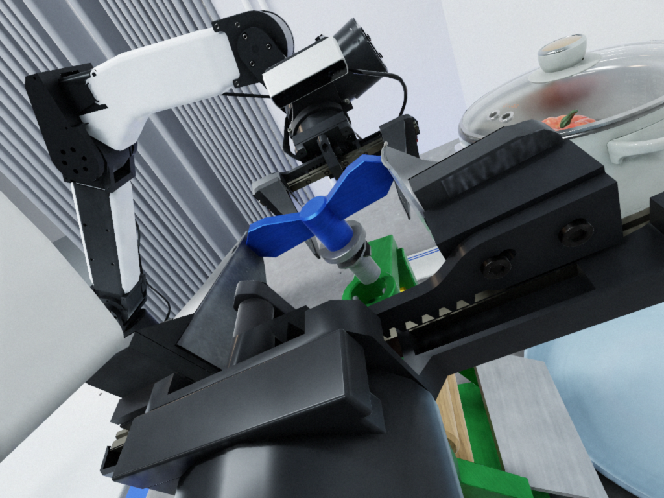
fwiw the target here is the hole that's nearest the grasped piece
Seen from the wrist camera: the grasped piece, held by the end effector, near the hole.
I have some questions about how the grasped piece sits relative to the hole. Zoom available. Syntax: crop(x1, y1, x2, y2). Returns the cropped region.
crop(320, 180, 480, 340)
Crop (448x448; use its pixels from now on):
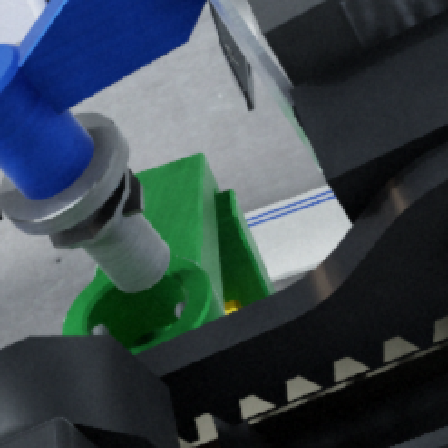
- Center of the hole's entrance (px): (133, 307)
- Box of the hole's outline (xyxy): [84, 270, 184, 348]
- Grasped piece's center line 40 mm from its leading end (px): (23, 126)

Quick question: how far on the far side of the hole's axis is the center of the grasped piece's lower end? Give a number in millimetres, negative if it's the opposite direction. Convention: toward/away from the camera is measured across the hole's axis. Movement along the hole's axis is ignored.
+1.3

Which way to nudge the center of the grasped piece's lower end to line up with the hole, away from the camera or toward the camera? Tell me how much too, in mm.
Toward, 1.3 mm
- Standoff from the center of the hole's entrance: 5.5 mm

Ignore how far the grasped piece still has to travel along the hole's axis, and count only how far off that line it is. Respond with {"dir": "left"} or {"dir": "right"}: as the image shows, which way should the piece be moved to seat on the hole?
{"dir": "left"}

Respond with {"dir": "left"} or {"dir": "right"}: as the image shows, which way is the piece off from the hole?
{"dir": "right"}
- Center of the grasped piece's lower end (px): (145, 270)
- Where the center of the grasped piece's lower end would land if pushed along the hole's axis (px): (156, 291)

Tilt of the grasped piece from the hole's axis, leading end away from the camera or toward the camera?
Away

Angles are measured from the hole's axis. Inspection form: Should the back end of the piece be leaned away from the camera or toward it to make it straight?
The back end should be leaned 5° away from the camera.

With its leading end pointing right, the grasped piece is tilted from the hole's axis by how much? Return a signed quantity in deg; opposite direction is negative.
+11

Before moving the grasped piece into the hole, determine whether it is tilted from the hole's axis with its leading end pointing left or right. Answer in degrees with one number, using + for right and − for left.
+11
